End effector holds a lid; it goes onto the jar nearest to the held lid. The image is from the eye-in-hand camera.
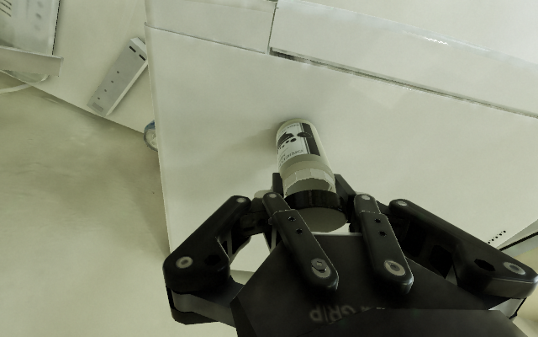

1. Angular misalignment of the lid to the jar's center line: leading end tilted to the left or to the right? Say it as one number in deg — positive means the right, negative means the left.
4.9

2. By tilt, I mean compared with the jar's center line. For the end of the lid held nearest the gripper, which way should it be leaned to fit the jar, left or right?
right

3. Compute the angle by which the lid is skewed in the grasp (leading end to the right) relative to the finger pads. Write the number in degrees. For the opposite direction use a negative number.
0.4

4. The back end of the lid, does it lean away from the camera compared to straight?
Yes

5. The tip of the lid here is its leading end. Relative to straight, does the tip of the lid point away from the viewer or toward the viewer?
toward

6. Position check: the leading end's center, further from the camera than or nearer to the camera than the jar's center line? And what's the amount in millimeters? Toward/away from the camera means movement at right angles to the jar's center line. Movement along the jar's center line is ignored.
Further, 3 mm

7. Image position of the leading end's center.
(311, 206)

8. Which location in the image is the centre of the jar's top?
(309, 197)

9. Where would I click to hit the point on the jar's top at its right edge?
(336, 192)

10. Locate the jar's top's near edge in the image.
(304, 177)

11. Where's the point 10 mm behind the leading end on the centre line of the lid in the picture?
(312, 220)

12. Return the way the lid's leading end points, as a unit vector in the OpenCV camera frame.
[0.02, -0.79, 0.61]

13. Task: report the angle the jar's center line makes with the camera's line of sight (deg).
45.9°

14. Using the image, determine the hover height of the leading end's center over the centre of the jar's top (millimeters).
6 mm

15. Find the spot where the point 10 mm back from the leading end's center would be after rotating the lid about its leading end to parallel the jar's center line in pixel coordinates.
(313, 217)

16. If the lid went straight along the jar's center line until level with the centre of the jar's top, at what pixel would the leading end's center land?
(309, 200)
